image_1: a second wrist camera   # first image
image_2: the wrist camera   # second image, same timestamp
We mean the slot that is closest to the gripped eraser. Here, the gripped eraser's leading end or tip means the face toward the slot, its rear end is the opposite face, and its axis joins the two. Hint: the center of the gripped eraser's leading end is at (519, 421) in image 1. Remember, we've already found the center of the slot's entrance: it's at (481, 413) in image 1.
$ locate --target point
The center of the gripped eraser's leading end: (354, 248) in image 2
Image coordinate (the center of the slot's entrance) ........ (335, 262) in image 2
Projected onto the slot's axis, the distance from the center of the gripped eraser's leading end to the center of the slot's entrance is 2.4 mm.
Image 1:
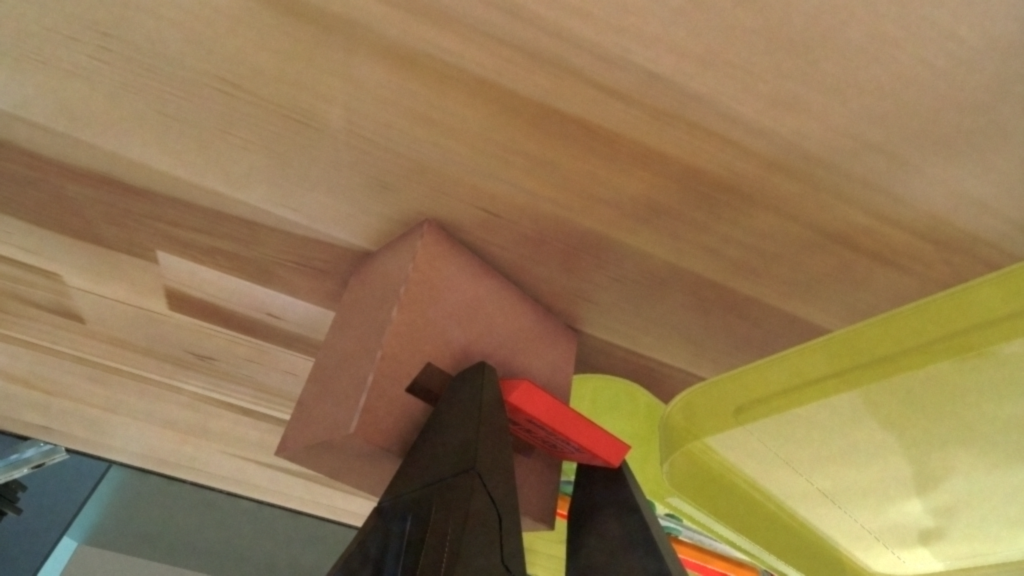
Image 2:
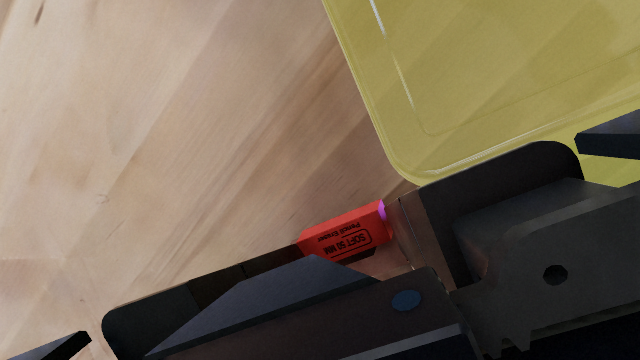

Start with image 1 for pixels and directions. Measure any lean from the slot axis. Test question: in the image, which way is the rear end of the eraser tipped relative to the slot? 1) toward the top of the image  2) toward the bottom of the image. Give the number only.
2

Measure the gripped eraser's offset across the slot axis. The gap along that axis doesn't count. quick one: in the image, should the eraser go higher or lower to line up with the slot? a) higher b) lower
a

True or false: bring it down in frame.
False

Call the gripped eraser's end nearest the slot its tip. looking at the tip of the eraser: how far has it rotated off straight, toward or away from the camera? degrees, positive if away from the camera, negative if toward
+8°

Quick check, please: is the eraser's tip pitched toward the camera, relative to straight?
No

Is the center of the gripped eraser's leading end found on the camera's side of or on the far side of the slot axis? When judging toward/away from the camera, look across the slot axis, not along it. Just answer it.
far side

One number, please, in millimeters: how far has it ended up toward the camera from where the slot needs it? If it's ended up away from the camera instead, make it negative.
-10.5 mm

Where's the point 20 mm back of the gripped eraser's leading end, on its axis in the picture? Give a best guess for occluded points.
(574, 426)

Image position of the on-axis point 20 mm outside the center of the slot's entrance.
(540, 398)

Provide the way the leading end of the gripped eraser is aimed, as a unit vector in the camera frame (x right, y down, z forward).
[-0.65, 0.13, 0.75]

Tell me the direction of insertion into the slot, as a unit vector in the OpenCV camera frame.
[-0.71, 0.31, 0.63]

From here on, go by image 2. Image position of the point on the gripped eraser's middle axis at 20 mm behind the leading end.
(338, 220)

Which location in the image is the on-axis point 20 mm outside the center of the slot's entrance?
(318, 230)

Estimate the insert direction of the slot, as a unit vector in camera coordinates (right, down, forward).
[0.42, 0.87, 0.26]

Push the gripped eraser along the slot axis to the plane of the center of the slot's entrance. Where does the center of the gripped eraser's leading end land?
(356, 252)

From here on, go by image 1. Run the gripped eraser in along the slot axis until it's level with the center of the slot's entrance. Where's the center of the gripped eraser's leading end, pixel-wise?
(512, 423)
